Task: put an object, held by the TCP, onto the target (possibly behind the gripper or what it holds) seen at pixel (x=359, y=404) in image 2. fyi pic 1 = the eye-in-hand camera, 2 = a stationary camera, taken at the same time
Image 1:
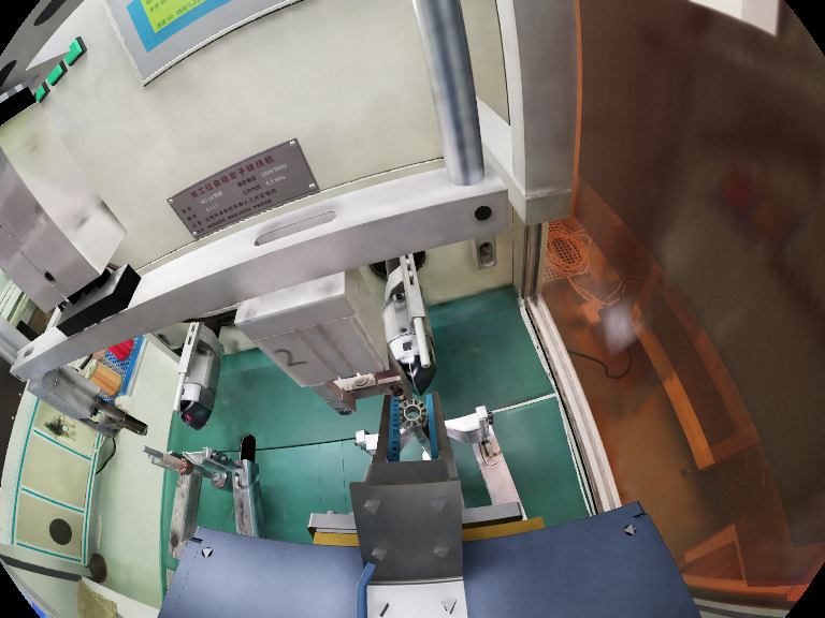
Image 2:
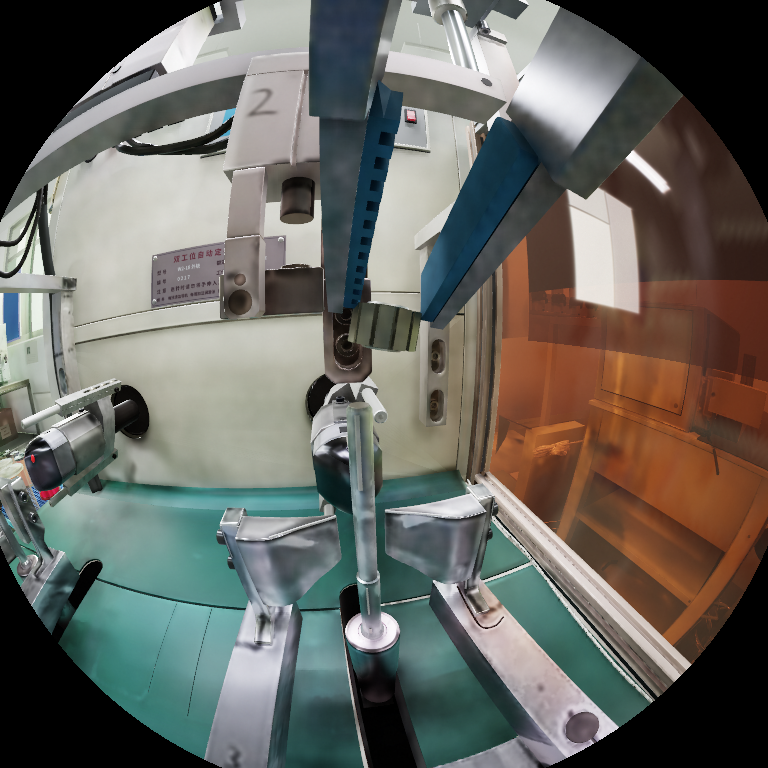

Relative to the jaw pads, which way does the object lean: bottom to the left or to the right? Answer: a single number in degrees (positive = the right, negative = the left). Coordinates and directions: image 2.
-0.7
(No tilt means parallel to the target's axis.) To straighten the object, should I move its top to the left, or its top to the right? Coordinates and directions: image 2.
Top to the left
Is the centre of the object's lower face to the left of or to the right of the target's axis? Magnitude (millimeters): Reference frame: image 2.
6 mm right
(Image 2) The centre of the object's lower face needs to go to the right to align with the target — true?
no
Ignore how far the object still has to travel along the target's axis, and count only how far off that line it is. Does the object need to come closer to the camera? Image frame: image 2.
No.
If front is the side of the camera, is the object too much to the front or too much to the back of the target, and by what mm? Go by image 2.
Too much to the front, 4 mm.
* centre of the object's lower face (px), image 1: (413, 418)
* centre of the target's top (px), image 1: (409, 420)
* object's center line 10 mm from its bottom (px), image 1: (412, 413)
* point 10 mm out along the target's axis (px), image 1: (405, 416)
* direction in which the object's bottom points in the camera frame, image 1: [0.04, 0.61, 0.79]
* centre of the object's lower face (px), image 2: (381, 348)
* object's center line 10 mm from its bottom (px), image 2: (387, 310)
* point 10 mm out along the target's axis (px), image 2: (358, 369)
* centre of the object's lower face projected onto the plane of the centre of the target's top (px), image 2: (381, 408)
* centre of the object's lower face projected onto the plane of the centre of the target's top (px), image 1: (418, 426)
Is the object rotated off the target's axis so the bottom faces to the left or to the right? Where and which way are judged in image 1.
left
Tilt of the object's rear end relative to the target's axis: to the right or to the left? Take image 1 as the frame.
right
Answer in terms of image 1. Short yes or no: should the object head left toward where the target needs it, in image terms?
Yes
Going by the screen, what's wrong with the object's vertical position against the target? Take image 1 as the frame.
It's low
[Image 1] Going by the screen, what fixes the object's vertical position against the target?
Bring it higher
